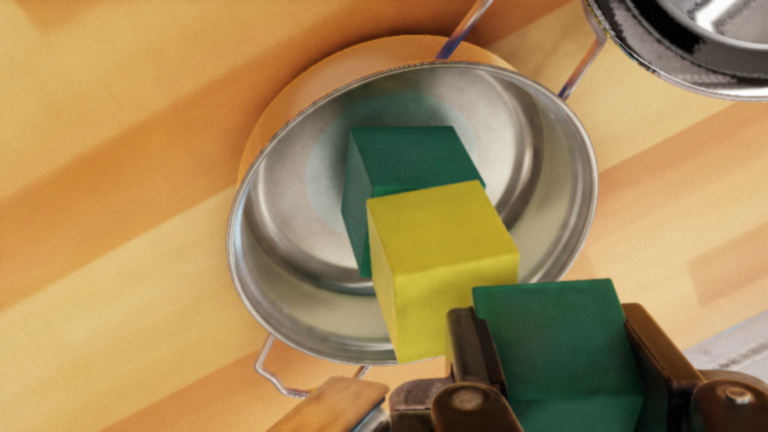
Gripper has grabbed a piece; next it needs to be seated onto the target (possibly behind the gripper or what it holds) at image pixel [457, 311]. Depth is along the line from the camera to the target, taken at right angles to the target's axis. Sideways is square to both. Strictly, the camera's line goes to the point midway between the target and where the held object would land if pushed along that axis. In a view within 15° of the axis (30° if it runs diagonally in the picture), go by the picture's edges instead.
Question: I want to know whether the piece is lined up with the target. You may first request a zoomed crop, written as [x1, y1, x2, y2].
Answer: [290, 12, 710, 432]
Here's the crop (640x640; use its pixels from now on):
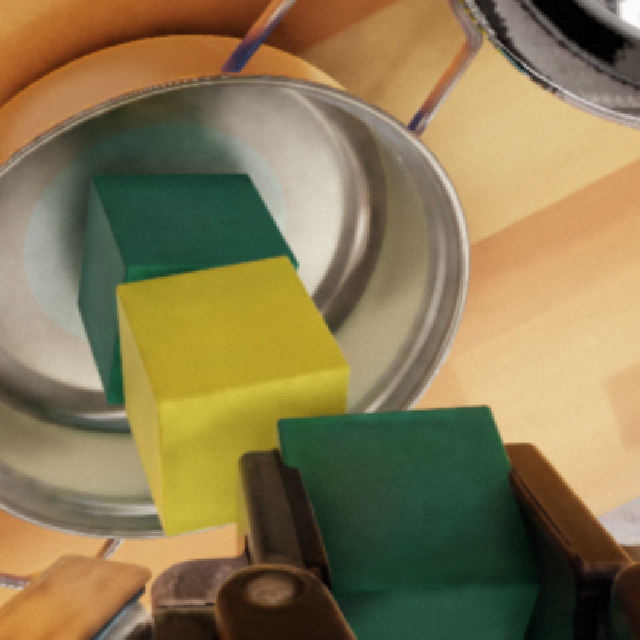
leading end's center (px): (374, 480)
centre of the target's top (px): (255, 456)
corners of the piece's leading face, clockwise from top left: (275, 416), (490, 402), (463, 538), (271, 550)
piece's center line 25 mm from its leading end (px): (411, 629)
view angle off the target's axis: 48°
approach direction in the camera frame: [-0.22, -0.60, 0.77]
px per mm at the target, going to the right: 6.6
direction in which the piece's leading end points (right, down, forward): [-0.04, -0.65, 0.76]
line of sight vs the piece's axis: 50°
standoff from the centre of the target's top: 1.2 cm
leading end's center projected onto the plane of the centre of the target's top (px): (344, 423)

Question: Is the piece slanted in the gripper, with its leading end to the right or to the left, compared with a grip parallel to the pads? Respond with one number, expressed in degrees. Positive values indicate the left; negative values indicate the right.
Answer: 2

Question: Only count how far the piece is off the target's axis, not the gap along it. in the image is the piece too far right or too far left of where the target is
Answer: too far right

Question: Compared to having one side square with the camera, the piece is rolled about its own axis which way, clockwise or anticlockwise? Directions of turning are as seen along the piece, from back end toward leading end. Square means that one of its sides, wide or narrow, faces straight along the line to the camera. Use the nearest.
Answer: clockwise

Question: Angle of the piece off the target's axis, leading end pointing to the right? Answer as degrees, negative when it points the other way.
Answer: 11

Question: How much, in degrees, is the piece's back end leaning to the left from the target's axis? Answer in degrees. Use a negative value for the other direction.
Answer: 11

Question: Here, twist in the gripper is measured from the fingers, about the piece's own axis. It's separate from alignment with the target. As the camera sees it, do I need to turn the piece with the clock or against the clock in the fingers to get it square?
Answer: with

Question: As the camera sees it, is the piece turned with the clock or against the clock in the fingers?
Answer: against

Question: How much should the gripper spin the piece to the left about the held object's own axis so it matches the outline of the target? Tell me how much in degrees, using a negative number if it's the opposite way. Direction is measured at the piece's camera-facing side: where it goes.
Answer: 0
